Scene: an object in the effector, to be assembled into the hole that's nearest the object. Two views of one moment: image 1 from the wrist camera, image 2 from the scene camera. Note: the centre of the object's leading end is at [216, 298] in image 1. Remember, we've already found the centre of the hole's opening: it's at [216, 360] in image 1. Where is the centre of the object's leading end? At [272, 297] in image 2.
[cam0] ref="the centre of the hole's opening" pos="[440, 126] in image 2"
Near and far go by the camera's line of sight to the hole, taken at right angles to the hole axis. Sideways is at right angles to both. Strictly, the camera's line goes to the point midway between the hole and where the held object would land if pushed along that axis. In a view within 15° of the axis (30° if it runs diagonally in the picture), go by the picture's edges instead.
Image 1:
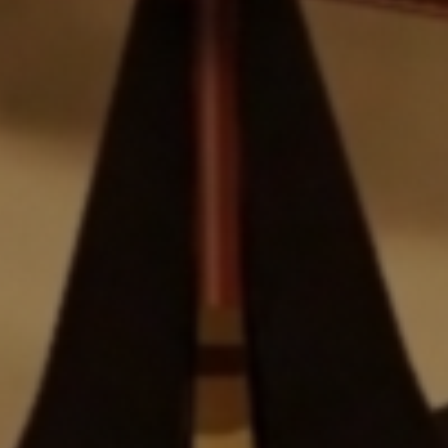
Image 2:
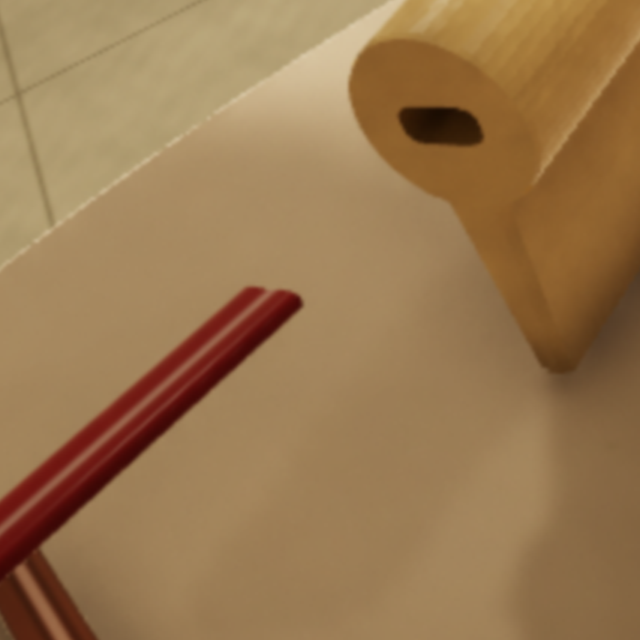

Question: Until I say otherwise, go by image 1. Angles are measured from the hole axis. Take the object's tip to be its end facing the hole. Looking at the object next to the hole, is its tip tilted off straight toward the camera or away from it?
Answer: Its tip is tilted off away from the camera.
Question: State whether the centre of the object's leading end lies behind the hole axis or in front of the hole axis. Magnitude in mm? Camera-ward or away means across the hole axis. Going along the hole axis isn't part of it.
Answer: in front, 1.9 mm
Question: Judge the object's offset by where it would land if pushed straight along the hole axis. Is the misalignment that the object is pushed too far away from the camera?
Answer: No
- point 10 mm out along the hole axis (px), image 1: [215, 328]
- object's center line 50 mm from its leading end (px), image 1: [215, 158]
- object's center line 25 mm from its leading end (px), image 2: [37, 506]
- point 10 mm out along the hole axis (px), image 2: [378, 202]
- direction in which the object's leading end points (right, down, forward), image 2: [0.57, -0.49, 0.66]
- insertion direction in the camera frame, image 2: [0.51, -0.62, 0.60]
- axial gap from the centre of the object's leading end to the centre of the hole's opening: 23.5 mm
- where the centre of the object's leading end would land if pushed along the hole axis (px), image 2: [428, 107]
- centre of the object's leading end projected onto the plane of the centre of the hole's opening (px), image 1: [218, 376]
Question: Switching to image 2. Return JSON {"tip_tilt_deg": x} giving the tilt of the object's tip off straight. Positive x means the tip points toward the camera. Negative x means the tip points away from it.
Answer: {"tip_tilt_deg": -5}
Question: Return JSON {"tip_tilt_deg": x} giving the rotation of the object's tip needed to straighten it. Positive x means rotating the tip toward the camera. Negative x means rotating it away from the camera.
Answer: {"tip_tilt_deg": 5}
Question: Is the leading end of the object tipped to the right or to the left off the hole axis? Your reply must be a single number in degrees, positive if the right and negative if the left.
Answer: +7
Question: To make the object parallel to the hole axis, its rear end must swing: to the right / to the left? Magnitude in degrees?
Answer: right, 7°
